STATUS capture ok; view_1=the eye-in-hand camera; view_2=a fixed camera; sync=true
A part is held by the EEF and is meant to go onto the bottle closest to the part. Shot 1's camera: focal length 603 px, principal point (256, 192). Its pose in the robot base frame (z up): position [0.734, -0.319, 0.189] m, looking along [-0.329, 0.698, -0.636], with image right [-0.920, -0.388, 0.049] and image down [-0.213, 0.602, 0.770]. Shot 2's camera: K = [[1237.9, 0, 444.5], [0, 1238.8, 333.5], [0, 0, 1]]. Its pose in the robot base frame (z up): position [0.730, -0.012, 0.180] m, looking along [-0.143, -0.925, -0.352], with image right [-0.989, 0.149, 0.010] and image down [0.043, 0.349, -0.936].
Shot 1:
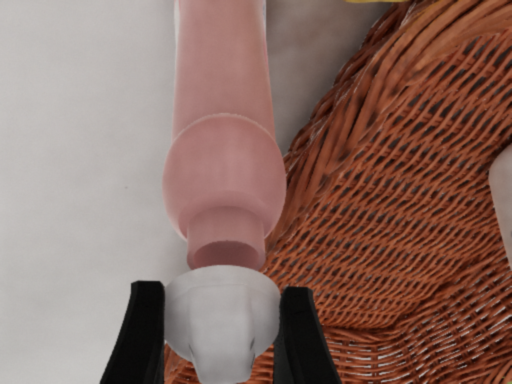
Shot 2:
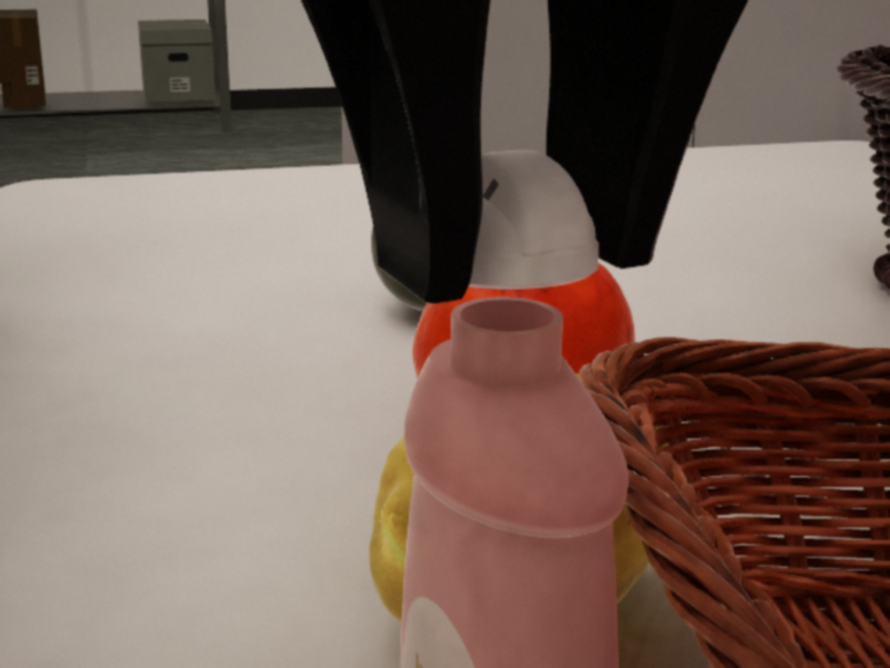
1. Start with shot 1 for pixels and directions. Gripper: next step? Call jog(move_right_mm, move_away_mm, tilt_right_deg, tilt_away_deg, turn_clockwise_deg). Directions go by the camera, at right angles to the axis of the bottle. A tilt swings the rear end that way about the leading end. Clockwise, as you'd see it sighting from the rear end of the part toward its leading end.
jog(1.5, -3.4, -1, 5, 0)
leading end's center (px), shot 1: (220, 300)
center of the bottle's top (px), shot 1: (226, 259)
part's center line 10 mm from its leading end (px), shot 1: (222, 337)
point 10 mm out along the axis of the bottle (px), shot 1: (226, 296)
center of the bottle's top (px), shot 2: (506, 314)
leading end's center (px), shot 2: (511, 270)
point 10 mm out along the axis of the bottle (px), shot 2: (508, 258)
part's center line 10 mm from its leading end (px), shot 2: (511, 210)
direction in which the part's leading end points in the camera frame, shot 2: [0.02, 0.96, 0.26]
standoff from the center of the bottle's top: 9.0 mm
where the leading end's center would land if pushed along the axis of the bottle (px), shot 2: (510, 322)
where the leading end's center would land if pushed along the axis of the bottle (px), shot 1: (220, 267)
